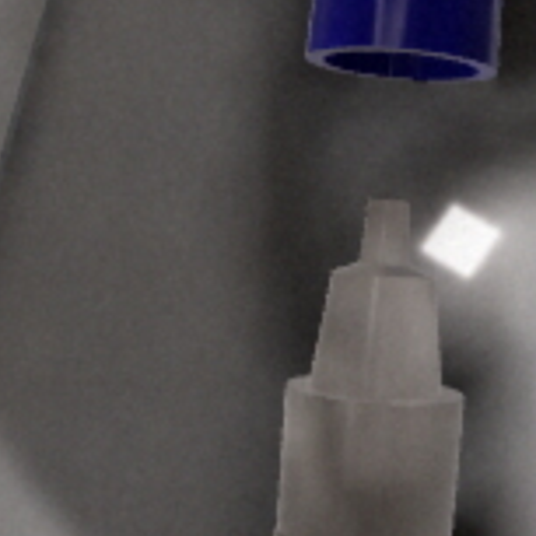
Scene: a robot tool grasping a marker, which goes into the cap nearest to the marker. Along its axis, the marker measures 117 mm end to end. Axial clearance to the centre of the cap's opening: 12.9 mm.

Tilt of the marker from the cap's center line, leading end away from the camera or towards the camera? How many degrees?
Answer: Away, 1.1°
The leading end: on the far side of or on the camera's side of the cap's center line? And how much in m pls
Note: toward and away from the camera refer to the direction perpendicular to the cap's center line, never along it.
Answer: Far side, 0.002 m
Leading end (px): [389, 200]
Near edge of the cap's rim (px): [402, 52]
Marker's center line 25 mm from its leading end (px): [369, 453]
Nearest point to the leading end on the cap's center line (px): [389, 200]
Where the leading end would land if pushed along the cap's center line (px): [400, 69]
